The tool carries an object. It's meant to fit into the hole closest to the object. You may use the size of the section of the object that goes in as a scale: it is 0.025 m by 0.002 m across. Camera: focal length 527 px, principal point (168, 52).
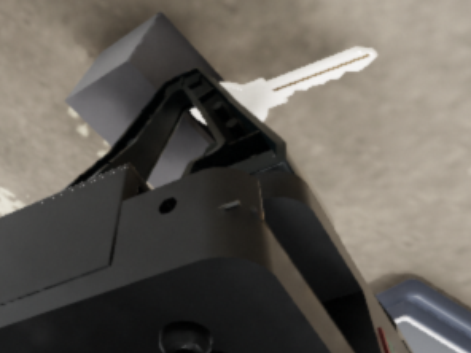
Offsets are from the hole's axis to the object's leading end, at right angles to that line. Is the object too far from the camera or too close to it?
Too close to the camera, by 7 mm.
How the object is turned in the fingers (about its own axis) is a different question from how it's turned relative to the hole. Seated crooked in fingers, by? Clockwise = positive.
-15°
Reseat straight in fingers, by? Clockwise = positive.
+15°
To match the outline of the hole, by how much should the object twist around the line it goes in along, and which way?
Clockwise, 17°.
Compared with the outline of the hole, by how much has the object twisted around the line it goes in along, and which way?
Anticlockwise, 17°.
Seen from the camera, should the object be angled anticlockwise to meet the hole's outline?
No
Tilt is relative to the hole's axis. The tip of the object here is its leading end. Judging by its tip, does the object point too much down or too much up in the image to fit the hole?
up
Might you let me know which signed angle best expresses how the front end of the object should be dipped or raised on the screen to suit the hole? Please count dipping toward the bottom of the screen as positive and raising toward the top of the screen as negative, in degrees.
+3°
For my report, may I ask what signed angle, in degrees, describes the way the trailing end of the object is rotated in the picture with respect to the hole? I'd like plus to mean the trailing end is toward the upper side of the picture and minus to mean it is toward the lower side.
-3°
